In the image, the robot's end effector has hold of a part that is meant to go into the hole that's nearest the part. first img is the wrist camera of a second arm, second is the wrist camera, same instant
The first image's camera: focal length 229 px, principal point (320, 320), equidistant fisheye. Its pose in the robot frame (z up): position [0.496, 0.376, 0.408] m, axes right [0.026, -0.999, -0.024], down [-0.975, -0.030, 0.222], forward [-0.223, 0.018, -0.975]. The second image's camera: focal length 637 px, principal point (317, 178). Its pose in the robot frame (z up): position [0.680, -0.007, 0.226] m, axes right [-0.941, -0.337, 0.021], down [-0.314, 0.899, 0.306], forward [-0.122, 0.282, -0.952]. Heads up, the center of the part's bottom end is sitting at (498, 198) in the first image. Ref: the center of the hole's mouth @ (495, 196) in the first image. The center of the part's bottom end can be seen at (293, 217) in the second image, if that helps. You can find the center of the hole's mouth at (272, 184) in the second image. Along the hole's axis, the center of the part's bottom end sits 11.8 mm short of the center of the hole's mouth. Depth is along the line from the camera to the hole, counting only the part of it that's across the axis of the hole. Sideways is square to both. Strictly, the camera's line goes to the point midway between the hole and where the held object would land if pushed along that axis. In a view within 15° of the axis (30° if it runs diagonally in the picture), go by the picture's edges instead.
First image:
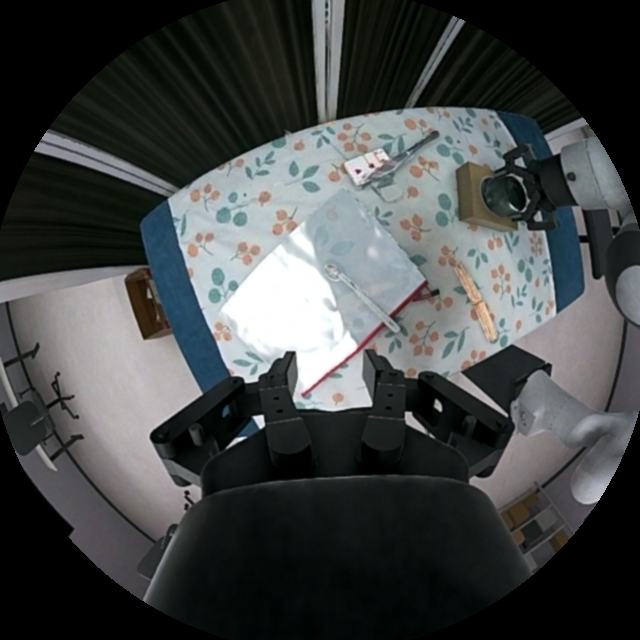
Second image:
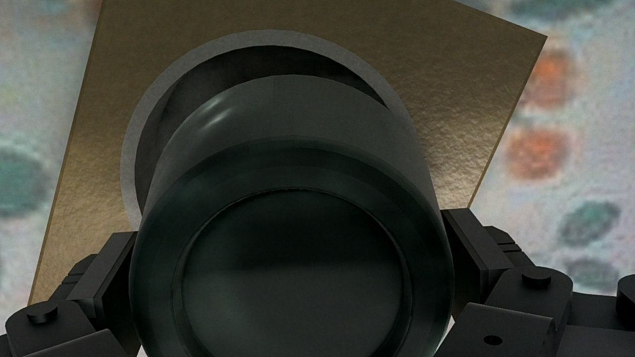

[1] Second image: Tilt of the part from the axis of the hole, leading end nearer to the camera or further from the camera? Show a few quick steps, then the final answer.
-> If it were straight, the part would be seen about 21° from end-on
It's seen about 20° from end-on
Its back end leans 21 - 20 = 1° nearer to the camera, so its leading end points further from the camera
=> Further
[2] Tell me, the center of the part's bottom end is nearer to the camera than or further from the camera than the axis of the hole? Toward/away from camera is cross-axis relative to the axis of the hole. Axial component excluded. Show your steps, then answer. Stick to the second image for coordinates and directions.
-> The second image: leading end at (293, 217), hole at (272, 184)
The first image: leading end at (498, 198), hole at (495, 196)
Let g be the gap along the axis, d the offset away from the second image's camera, and s the offset to the right in the second image
s ≈ 6.5 mm
In the second image it looks 8.2 mm out along the axis: 0.32 g + 0.95 d - 0.05 s = 8.2
In the first image it looks 3.9 mm out along the axis: 0.72 g - 0.67 d - 0.17 s = 3.9
Solving: g = 11.7 mm, d = 5.0 mm
=> Further
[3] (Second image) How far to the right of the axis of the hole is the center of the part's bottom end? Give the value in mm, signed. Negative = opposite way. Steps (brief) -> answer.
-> Leading end at (293, 217), hole at (272, 184)
Gap along the axis ≈ 11.8 mm
Pushed straight in, it lands at (293, 202)
Its miss has a component of 22.5 px to the right
Scale that way ≈ 3.48 px/mm
Offset = 22.5 / 3.48 = 6.5 mm
=> +6.5
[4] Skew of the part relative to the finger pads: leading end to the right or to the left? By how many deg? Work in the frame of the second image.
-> 0°
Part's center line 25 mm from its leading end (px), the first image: (507, 195)
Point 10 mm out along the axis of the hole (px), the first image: (499, 195)
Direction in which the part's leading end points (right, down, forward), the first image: [-0.01, -0.23, 0.97]
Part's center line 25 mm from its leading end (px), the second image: (293, 253)
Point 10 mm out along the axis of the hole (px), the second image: (271, 195)
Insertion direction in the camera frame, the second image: [-0.02, -0.31, 0.95]
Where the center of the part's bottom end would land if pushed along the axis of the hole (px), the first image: (495, 199)
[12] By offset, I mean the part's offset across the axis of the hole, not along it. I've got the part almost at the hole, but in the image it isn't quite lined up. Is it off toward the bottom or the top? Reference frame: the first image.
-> bottom
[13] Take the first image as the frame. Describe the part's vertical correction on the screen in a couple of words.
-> Move it up
